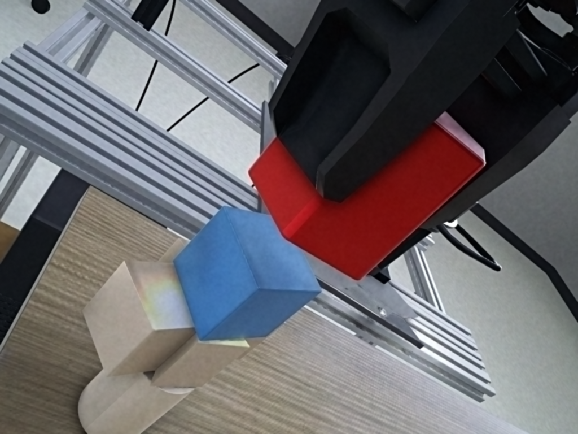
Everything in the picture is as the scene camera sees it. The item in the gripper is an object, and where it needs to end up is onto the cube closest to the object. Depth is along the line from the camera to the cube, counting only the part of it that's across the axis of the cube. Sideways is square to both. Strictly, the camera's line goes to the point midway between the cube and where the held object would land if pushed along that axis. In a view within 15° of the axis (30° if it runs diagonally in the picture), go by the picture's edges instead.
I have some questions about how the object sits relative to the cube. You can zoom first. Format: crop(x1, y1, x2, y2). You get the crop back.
crop(100, 130, 400, 430)
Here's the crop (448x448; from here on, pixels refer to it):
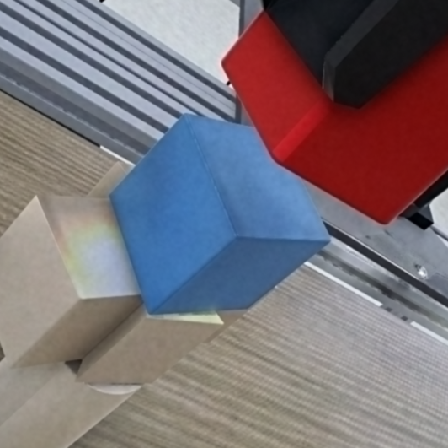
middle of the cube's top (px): (260, 177)
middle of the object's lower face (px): (319, 128)
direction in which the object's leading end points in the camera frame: [-0.61, 0.67, 0.42]
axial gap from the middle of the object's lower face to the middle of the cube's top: 23.7 mm
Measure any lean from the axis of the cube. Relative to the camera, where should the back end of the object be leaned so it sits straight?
Toward the camera
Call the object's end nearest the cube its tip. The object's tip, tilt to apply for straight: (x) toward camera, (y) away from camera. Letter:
y
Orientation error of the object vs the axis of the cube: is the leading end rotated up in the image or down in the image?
down
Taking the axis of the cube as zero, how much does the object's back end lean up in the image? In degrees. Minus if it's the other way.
4
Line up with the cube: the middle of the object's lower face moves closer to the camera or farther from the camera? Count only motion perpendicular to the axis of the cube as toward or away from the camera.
farther
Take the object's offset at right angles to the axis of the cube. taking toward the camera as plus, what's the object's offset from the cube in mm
+12.7 mm
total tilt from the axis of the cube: 4°
